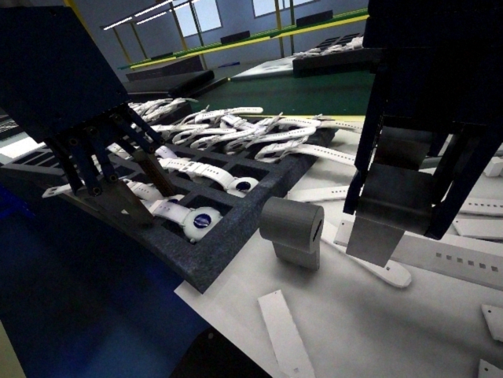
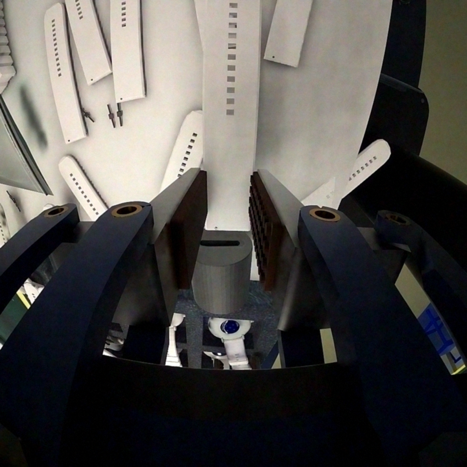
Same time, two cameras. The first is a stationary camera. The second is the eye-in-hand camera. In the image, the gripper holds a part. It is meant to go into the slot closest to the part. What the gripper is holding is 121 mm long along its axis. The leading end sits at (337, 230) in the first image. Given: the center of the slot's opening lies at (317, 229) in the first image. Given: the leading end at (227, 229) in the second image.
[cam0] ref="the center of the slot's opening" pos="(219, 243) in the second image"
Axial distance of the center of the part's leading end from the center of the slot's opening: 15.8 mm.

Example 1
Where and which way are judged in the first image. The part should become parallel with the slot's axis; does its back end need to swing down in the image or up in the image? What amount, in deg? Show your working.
Leading end at (337, 230)
50 mm back along its center line: (427, 253)
If it were straight, that would be at (427, 252)
The difference has a component of 0.9 px down in the image
At about 1.74 px/mm, that's 0.9 / 1.74 = 0.5 mm
Its back end leans asin(0.5 / 50) = 1° that way, so its leading end points up in the image
Answer: 1° up
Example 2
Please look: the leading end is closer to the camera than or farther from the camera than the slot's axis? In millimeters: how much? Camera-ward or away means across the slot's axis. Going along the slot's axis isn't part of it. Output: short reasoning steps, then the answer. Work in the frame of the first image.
The first image: leading end at (337, 230), slot at (317, 229)
The second image: leading end at (227, 229), slot at (219, 243)
Let g be the gap along the axis, d the offset away from the first image's camera, and s the offset downward in the first image
s ≈ -2.7 mm
In the first image it looks 13.2 mm out along the axis: 0.98 g + 0.22 d = 13.2
In the second image it looks 4.1 mm across the axis (right is positive): -0.6 d + 0.8 s = 4.1
Solving: g = 15.8 mm, d = -10.4 mm
Answer: 10.4 mm closer
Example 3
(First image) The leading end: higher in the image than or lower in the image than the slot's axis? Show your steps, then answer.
Leading end at (337, 230), slot at (317, 229)
Gap along the axis ≈ 15.8 mm
Pushed straight in, it lands at (315, 225)
Its miss has a component of 3.6 px up in the image
Scale that way ≈ 1.34 px/mm
Offset = 3.6 / 1.34 = 2.7 mm
Answer: Higher
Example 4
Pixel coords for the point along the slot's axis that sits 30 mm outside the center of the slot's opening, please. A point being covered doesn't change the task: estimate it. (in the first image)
(360, 240)
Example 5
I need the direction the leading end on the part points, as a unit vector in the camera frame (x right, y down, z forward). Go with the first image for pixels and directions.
[-0.84, -0.17, 0.52]
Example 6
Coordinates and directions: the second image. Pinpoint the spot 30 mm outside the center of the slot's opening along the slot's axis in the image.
(218, 194)
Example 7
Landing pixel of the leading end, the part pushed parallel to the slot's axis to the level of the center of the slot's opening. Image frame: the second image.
(227, 254)
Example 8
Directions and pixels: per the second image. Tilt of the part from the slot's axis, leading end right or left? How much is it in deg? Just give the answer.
1° left
